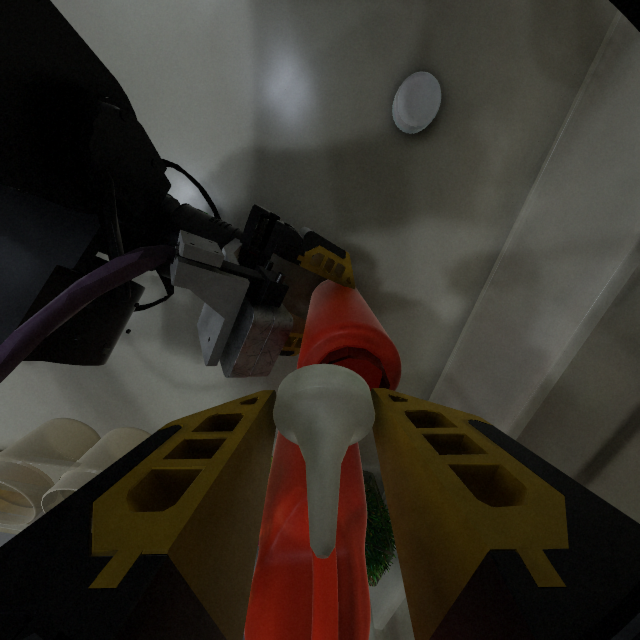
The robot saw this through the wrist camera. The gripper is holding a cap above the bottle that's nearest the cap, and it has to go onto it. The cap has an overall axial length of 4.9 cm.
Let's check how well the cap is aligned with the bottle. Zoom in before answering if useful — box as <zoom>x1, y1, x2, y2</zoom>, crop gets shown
<zoom>90, 290, 440, 640</zoom>
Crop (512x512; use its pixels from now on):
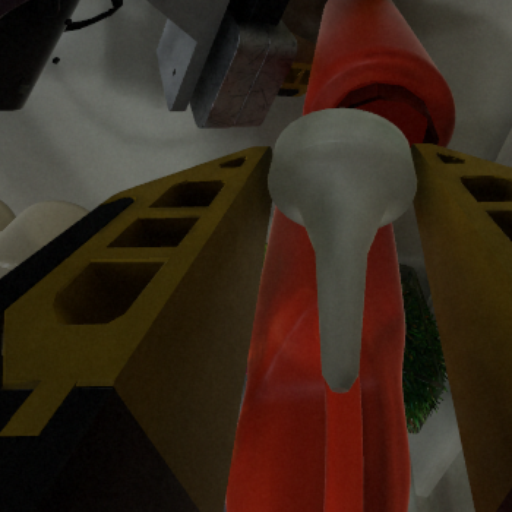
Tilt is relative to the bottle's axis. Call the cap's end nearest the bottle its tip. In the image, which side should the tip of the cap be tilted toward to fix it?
Left
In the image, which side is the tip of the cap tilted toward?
Right
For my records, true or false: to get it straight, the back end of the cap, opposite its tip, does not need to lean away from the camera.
True
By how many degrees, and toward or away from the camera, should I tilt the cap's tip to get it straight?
10.6 degrees, away from the camera.
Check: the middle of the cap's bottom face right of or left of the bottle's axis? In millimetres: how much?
Left, 12.8 mm
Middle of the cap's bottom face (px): [342, 156]
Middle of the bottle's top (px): [383, 144]
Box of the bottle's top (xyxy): [328, 96, 438, 187]
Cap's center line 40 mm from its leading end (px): [340, 321]
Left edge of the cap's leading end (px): [276, 160]
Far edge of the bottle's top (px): [386, 188]
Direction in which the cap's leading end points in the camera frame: [0.02, -0.51, 0.86]
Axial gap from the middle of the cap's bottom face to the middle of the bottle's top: 5.3 mm
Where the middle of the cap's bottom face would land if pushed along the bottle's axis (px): [342, 145]
